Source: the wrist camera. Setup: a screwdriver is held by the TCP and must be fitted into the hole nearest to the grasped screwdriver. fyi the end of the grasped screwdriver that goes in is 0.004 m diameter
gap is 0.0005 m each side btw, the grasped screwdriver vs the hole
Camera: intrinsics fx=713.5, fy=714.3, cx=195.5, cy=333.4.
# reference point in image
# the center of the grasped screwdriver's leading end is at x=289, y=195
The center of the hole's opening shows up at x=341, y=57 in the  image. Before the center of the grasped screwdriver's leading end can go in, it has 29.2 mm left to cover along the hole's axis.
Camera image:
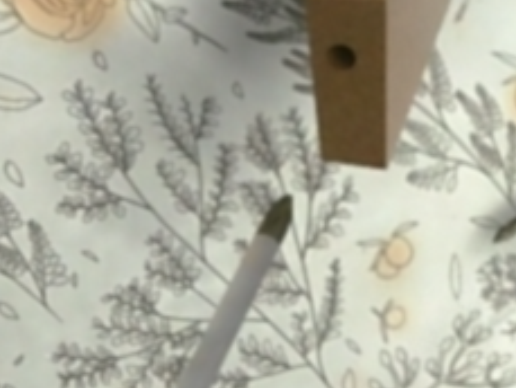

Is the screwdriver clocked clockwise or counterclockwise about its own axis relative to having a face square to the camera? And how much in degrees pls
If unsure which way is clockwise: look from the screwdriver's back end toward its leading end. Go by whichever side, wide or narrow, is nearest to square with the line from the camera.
counterclockwise, 23.8 degrees
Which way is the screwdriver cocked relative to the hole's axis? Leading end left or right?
right
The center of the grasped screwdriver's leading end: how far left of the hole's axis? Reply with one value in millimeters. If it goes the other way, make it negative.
-1.5
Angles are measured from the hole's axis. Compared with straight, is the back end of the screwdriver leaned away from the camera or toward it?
Away from the camera
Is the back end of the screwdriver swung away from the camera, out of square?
Yes
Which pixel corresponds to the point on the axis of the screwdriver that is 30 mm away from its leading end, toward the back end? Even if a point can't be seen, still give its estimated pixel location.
x=202, y=370
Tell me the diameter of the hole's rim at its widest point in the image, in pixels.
31 px
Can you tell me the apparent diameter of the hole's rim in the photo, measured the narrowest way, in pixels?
25 px
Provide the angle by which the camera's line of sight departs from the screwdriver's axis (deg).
55.5 degrees
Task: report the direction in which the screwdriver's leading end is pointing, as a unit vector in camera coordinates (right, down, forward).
[0.43, -0.83, 0.37]
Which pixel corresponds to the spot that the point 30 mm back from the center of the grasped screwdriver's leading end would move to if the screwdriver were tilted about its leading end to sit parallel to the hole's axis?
x=212, y=370
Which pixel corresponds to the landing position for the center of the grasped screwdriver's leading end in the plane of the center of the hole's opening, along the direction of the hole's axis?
x=349, y=61
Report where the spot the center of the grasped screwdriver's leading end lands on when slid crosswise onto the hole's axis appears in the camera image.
x=280, y=191
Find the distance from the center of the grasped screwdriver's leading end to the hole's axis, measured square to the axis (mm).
1.5 mm
